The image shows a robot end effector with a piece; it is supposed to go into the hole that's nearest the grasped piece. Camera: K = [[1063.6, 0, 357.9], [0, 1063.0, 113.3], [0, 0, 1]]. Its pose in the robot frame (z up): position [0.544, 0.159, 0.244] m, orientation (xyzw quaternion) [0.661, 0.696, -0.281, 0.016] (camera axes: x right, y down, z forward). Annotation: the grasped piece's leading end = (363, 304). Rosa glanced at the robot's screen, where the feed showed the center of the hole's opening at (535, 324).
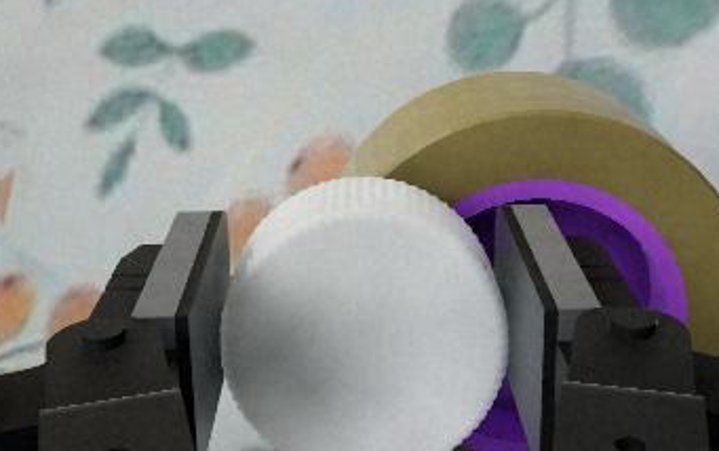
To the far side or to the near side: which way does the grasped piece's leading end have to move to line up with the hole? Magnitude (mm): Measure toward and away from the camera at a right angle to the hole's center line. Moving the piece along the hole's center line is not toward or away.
far side, 9.8 mm

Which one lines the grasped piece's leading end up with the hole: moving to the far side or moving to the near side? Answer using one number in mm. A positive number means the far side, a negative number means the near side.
9.8

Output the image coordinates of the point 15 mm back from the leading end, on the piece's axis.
(364, 344)

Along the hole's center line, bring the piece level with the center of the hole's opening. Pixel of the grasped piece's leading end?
(362, 297)

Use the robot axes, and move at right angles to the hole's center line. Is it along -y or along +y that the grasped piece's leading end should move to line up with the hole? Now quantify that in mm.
+y, 24.0 mm

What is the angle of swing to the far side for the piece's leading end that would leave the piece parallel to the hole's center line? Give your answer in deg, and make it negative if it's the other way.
-3

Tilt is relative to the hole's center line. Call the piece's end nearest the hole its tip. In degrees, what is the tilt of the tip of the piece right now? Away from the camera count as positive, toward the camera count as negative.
+3°

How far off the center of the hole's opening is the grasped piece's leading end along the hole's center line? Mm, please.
2.6 mm

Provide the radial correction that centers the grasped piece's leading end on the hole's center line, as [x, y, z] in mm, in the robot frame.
[0.3, 24.0, -13.1]

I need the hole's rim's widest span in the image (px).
266 px

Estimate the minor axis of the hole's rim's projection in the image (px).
241 px

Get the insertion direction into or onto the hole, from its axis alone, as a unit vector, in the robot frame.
[-0.56, -0.39, -0.73]

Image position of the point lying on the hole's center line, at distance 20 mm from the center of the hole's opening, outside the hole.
(558, 387)

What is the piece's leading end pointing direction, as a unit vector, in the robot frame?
[-0.52, -0.40, -0.75]

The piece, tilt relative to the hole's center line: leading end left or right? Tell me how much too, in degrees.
left, 1°
